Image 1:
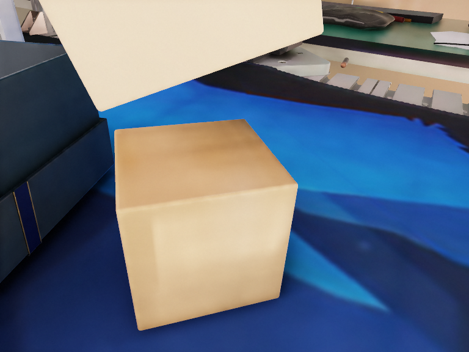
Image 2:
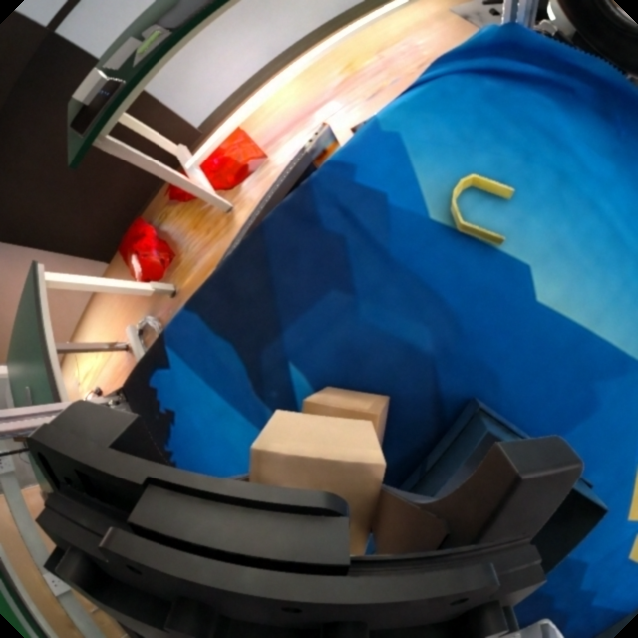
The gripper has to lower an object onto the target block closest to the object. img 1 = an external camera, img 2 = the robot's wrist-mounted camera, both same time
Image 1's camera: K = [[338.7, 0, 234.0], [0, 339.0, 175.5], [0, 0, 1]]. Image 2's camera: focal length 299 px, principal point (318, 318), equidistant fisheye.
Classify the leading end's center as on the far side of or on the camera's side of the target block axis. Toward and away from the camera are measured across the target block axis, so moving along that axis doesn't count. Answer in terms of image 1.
camera's side
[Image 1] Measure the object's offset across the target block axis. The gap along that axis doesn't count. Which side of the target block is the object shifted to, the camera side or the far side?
The camera side, 4 mm.
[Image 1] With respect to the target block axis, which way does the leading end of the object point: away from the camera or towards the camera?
away
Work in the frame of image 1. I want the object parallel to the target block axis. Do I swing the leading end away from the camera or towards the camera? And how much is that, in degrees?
towards, 3°
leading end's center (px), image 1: (192, 46)
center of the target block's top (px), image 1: (195, 153)
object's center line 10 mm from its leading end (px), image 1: (182, 12)
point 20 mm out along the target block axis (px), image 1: (194, 103)
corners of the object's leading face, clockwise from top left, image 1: (103, 54), (248, 5), (325, 34), (98, 114)
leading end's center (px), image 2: (318, 458)
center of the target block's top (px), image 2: (335, 442)
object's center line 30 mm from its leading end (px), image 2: (315, 481)
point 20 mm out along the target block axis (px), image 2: (327, 451)
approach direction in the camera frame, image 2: [0.34, 0.04, 0.94]
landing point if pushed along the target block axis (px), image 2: (337, 438)
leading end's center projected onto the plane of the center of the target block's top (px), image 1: (195, 157)
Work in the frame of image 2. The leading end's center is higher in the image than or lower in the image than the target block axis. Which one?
higher
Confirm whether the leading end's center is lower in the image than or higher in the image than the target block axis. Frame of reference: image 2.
higher
